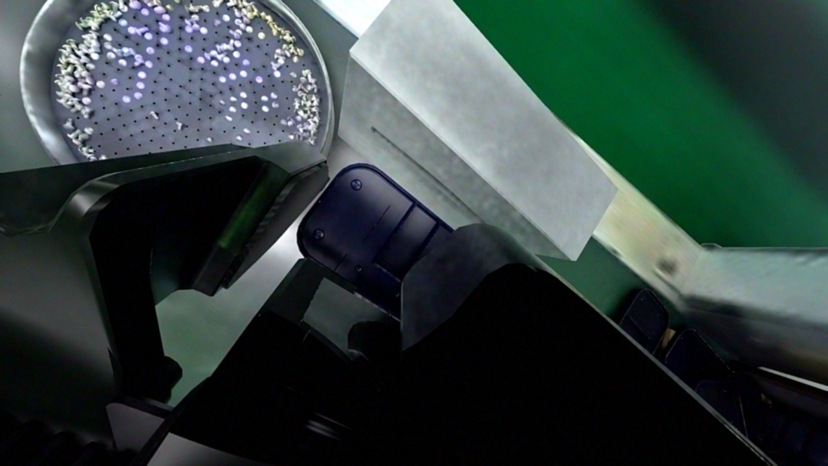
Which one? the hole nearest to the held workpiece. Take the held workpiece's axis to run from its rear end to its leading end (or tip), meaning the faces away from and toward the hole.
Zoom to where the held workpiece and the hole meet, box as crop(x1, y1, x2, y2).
crop(290, 20, 590, 320)
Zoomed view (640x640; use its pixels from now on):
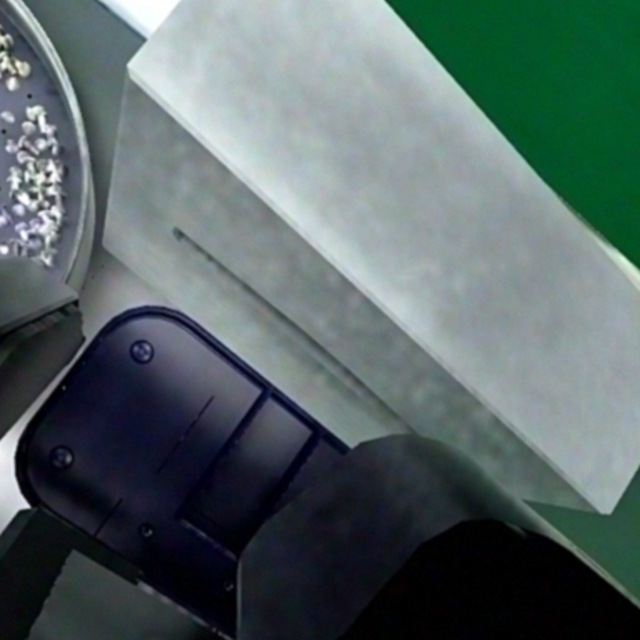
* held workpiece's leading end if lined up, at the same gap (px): x=283, y=405
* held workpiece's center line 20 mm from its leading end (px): x=233, y=495
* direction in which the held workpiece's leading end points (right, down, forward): [0.56, -0.81, 0.14]
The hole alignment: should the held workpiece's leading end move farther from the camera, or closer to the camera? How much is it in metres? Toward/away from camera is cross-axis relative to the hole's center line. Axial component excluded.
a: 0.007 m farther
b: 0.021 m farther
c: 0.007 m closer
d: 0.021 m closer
a
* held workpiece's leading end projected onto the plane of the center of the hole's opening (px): x=334, y=350
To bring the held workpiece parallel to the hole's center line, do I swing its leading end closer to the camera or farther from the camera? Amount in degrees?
1° closer
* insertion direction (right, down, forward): [0.57, -0.81, 0.13]
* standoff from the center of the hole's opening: 0.013 m
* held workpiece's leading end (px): x=296, y=404
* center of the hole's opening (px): x=319, y=353
